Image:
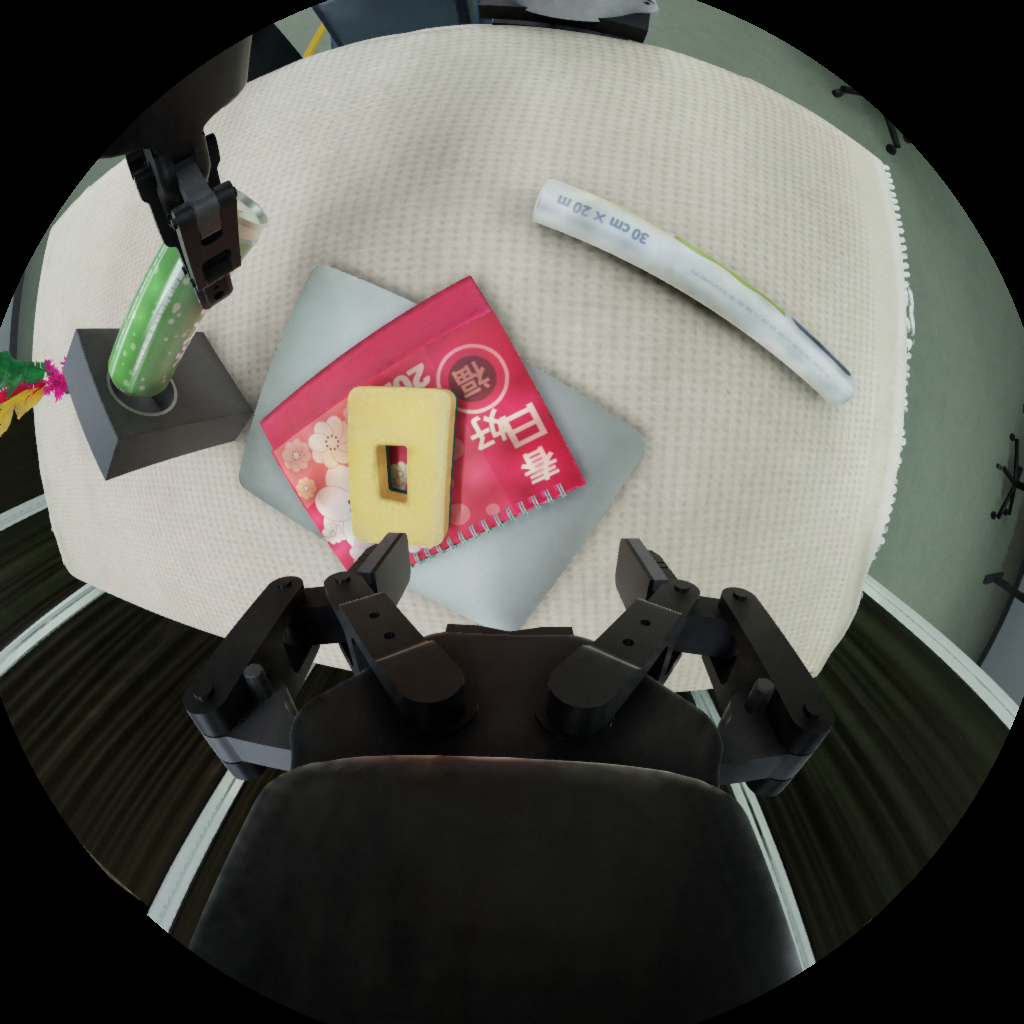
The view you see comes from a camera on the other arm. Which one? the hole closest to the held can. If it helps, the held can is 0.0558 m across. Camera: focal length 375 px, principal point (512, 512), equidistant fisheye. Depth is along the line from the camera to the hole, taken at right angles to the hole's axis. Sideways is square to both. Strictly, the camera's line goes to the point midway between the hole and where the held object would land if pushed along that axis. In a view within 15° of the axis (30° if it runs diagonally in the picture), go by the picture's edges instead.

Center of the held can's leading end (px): (137, 375)
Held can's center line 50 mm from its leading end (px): (161, 321)
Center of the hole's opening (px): (142, 384)

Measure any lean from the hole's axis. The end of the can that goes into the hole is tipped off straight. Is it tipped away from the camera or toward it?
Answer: away
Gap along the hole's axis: 2.3 mm
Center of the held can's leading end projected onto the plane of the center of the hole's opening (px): (136, 378)
